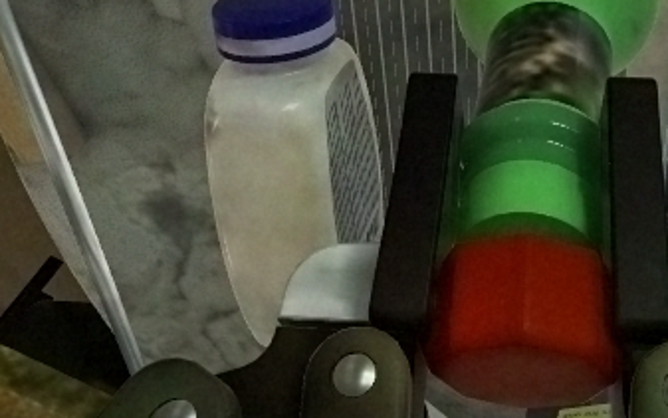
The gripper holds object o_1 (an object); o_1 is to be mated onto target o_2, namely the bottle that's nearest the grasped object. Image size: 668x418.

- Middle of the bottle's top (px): (527, 270)
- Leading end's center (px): (525, 278)
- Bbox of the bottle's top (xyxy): [450, 211, 604, 323]
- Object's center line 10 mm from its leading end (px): (522, 351)
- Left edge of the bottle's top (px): (449, 261)
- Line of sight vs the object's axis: 64°
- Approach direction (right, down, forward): [0.11, -0.53, 0.84]
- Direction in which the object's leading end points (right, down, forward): [0.06, -0.76, 0.65]
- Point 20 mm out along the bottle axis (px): (514, 394)
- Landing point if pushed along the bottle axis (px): (527, 257)
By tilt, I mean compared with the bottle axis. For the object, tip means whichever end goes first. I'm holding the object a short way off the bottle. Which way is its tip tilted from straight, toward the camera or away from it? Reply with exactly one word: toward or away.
toward
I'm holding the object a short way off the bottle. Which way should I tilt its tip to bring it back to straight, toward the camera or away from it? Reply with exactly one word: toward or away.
away
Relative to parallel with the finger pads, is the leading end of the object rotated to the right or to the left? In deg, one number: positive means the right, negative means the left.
0
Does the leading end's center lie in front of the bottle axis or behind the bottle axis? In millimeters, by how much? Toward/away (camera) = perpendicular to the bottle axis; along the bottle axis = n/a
2.7 mm in front
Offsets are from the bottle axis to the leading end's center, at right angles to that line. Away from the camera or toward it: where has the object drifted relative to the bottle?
Toward it
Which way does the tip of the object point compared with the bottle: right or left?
Left
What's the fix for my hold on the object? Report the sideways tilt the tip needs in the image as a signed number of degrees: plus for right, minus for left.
4°
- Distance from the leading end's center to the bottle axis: 2.7 mm
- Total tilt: 17°
